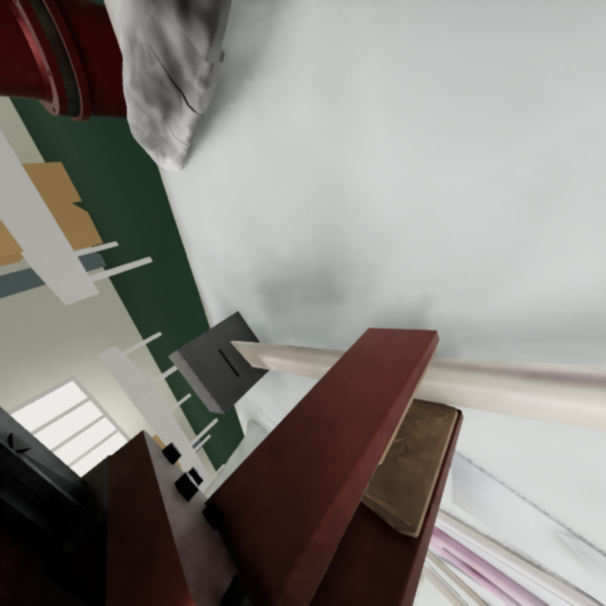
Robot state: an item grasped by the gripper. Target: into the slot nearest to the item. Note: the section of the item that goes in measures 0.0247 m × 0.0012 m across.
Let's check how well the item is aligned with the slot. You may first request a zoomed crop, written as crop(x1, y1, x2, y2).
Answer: crop(200, 260, 330, 390)
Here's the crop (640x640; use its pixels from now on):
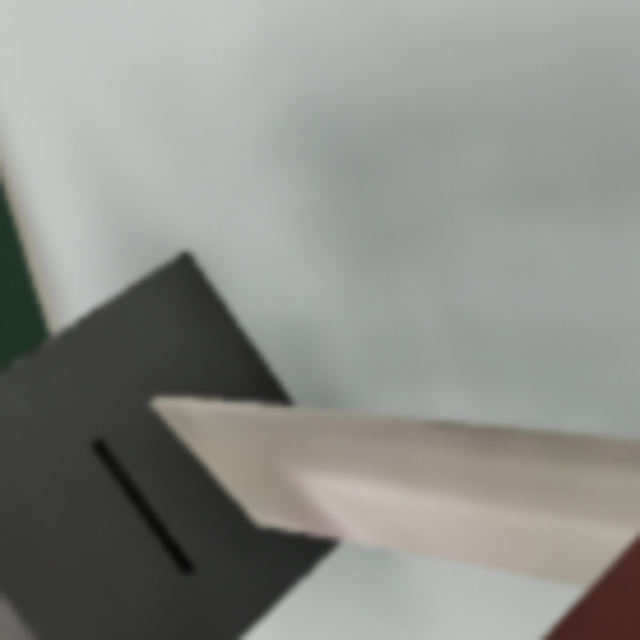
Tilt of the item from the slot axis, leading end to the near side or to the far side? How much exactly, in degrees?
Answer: 4° to the near side
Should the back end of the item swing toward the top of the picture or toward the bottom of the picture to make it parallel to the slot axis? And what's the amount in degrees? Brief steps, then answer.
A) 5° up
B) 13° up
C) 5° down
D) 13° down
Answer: Leading end at (205, 462)
50 mm back along its center line: (433, 490)
If it were straight, that would be at (388, 400)
The difference has a component of 100.3 px toward the bottom of the picture
At about 9.2 px/mm, that's 100.3 / 9.2 = 10.9 mm
Its back end leans asin(10.9 / 50) = 13° that way, so its leading end points toward the top of the picture
Answer: B
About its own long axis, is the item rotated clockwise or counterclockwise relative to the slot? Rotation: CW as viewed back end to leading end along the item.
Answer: counterclockwise
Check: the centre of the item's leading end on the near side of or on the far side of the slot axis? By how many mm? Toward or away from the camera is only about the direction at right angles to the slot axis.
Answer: 3.4 mm to the far side
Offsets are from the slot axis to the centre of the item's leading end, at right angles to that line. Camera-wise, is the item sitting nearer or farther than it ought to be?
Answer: farther
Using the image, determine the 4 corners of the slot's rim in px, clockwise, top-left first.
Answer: (91, 445), (101, 438), (197, 572), (188, 580)
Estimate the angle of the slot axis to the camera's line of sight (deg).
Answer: 21
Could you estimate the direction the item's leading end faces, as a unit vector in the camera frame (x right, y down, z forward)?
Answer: [-0.70, 0.10, 0.71]
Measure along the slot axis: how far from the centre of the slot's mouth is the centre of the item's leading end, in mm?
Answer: 18.0 mm
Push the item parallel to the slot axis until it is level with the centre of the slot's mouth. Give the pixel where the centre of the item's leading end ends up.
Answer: (159, 478)
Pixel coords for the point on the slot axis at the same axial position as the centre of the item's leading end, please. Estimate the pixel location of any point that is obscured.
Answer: (191, 496)
